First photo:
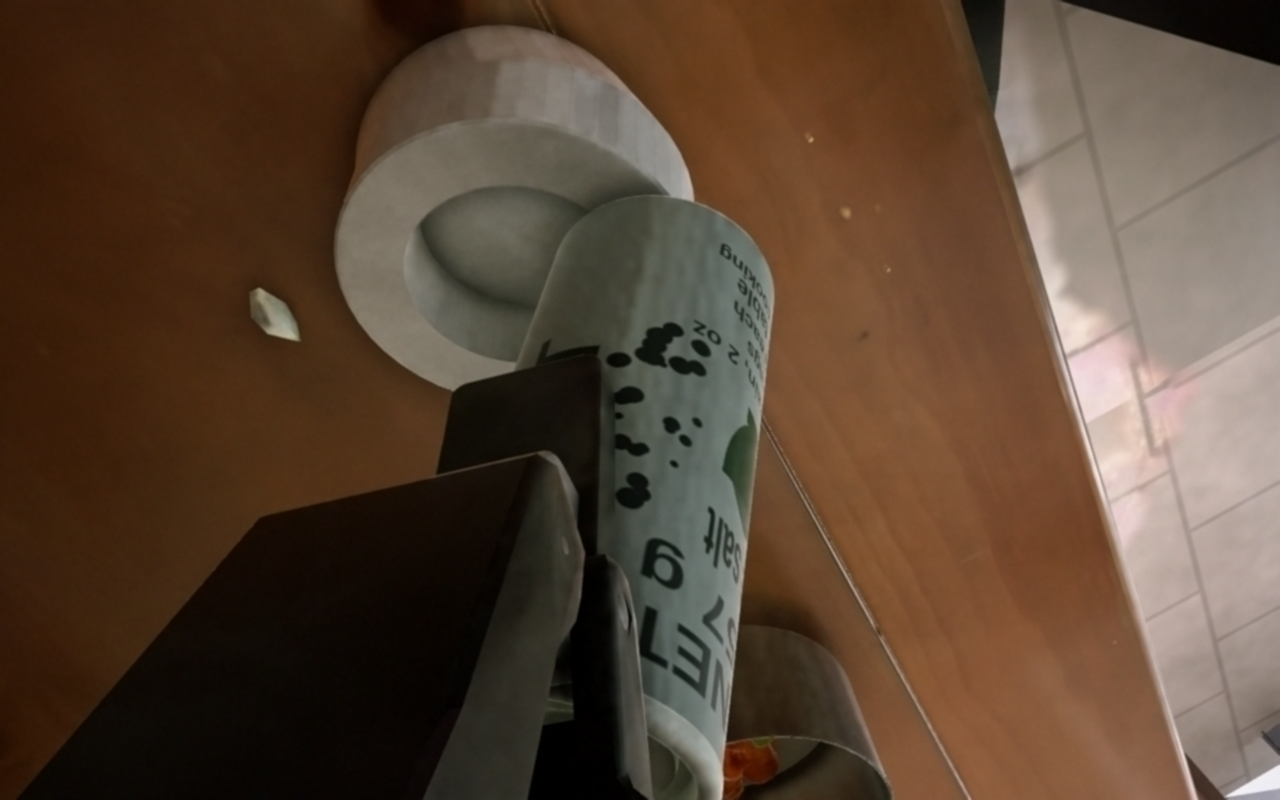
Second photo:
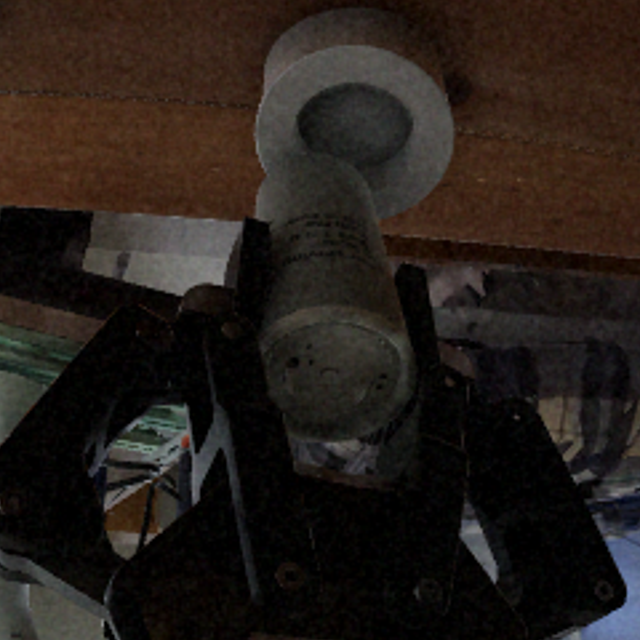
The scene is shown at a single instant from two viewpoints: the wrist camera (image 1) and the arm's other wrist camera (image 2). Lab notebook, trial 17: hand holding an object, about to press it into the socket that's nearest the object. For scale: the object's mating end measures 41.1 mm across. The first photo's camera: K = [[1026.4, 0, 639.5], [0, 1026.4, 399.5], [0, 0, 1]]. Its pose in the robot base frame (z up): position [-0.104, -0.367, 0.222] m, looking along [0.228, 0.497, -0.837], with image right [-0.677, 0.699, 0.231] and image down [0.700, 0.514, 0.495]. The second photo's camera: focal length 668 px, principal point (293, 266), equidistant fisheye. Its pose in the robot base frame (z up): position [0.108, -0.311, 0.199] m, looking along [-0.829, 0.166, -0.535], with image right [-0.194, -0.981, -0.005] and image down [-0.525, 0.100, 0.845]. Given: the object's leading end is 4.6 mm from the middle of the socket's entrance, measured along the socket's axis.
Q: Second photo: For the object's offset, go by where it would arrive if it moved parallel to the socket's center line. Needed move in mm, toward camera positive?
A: 24.5 mm
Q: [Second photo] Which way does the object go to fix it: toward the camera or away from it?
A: Toward the camera, 24.5 mm.
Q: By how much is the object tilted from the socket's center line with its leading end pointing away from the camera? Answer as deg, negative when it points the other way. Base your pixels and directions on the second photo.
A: +7
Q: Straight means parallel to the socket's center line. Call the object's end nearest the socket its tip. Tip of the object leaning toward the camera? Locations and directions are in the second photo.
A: No
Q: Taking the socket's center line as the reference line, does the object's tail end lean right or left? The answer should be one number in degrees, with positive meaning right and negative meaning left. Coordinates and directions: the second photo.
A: +6
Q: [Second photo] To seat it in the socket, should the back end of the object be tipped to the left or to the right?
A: left
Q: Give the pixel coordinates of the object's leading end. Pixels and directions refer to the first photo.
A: (663, 286)
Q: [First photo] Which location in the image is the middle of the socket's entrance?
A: (517, 281)
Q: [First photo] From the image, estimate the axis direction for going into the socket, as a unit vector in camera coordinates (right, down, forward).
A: [0.00, -0.71, 0.70]
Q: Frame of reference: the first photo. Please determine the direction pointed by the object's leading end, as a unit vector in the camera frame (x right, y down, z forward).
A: [0.16, -0.69, 0.71]
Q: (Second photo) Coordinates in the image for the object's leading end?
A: (313, 204)
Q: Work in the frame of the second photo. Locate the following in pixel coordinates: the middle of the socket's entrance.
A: (354, 140)
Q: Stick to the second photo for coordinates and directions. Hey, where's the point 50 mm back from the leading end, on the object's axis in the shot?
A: (321, 280)
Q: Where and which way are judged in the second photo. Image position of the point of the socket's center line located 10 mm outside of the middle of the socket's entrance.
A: (354, 154)
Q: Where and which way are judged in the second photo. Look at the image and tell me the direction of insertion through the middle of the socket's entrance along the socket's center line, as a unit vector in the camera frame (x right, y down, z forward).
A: [0.09, -0.62, 0.78]
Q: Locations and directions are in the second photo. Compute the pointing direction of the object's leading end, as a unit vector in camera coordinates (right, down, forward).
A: [-0.02, -0.52, 0.85]
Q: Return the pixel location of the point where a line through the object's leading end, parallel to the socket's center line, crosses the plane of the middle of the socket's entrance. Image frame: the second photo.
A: (314, 197)
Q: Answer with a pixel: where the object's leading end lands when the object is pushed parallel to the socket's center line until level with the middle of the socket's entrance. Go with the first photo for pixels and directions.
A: (662, 271)
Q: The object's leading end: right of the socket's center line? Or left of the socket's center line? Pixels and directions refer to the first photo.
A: Right
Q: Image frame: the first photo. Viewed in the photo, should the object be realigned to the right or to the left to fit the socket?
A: Left
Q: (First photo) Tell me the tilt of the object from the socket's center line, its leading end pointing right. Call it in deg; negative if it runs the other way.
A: +9
